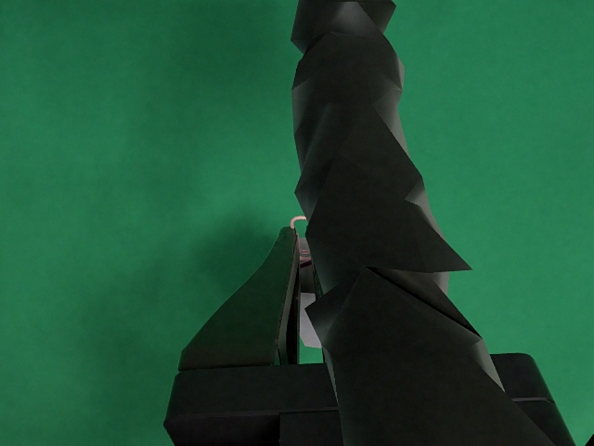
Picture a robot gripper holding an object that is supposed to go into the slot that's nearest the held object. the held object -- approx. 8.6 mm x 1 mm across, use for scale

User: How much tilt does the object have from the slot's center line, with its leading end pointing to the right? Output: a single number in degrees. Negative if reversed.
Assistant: -8
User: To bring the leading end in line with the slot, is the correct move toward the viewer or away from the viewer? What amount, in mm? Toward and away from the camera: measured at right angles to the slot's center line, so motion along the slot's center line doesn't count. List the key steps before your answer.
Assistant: Leading end at [306, 259], slot at [307, 263]
Gap along the axis ≈ 0.6 mm
Pushed straight in, it lands at [307, 260]
Its miss has a component of 2.9 px away from the viewer
Scale that way ≈ 1.86 px/mm
Offset = 2.9 / 1.86 = 1.6 mm
So: Toward, 1.6 mm
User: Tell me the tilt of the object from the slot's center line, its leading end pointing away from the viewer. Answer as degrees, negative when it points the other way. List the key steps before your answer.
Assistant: Leading end at [306, 259]
20 mm back along its center line: [303, 230]
If it were straight, that would be at [291, 222]
The difference has a component of 9.8 px toward the viewer
At about 1.85 px/mm, that's 9.8 / 1.85 = 5.3 mm
Its back end leans asin(5.3 / 20) = 15° that way, so its leading end points away from the viewer
So: 15
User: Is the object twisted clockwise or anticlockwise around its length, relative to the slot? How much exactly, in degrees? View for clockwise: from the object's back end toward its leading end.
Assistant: Clockwise, 14 degrees
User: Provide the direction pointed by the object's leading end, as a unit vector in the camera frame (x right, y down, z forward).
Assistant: [0.07, 0.58, 0.81]
